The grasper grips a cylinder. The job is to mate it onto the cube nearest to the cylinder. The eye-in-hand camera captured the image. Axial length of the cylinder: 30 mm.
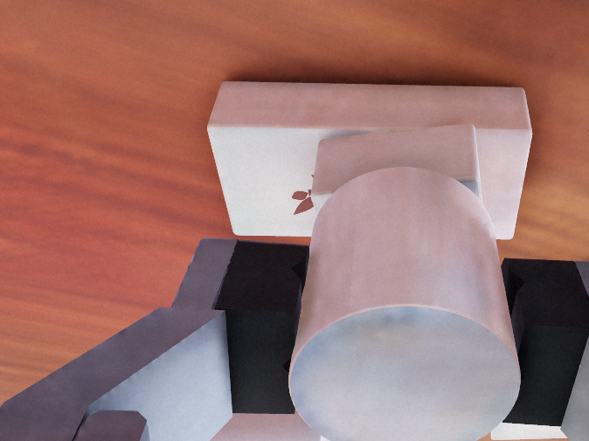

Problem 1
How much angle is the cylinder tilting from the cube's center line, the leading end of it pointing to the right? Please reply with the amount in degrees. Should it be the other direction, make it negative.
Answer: -1.0
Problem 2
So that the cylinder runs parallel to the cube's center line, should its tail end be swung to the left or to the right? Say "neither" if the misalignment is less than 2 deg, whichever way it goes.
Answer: neither
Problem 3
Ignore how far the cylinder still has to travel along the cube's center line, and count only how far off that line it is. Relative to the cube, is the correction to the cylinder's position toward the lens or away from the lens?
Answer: Away from the lens
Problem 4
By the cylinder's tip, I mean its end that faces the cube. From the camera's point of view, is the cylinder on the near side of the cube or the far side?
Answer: The near side.
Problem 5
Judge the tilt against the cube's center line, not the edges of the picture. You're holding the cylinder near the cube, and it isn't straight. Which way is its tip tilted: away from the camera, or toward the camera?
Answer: away
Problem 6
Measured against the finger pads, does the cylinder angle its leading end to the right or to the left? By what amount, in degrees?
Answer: 0.0 deg
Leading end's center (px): [403, 243]
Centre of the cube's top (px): [406, 243]
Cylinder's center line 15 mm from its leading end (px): [404, 308]
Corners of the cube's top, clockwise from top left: [307, 194], [480, 177], [491, 286], [344, 298]
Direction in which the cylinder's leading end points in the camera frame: [-0.03, -0.59, 0.81]
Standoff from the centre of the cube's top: 12.2 mm
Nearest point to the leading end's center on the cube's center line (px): [405, 296]
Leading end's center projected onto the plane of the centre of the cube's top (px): [404, 190]
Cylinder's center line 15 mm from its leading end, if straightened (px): [402, 320]
